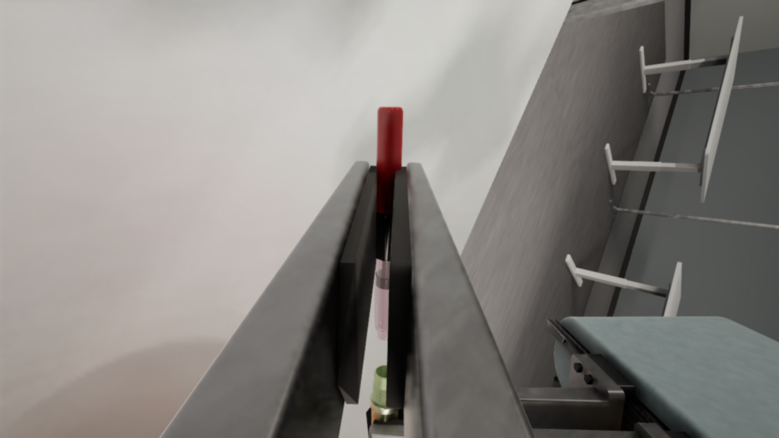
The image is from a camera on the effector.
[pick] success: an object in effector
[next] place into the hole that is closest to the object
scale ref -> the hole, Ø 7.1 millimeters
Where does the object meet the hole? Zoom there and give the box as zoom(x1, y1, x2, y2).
zoom(280, 190, 520, 430)
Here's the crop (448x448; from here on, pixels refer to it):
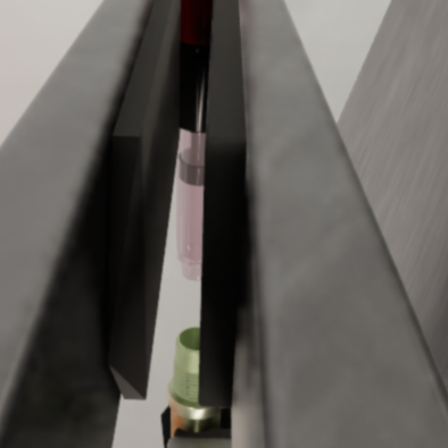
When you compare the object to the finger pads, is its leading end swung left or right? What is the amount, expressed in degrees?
0°
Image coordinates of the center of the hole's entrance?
(198, 338)
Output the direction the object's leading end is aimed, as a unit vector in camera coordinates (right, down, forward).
[-0.02, 0.93, 0.38]
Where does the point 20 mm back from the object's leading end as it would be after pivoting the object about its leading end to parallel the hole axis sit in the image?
(199, 161)
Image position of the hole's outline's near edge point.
(197, 350)
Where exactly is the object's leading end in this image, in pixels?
(196, 269)
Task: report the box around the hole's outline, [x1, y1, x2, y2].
[179, 327, 216, 350]
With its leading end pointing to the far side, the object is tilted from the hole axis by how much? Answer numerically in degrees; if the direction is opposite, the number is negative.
13
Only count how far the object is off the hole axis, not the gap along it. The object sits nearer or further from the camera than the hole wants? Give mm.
Nearer, 6.0 mm.
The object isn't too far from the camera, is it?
No, it isn't.
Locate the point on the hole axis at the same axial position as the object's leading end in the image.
(200, 253)
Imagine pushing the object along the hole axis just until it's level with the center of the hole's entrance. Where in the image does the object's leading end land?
(193, 358)
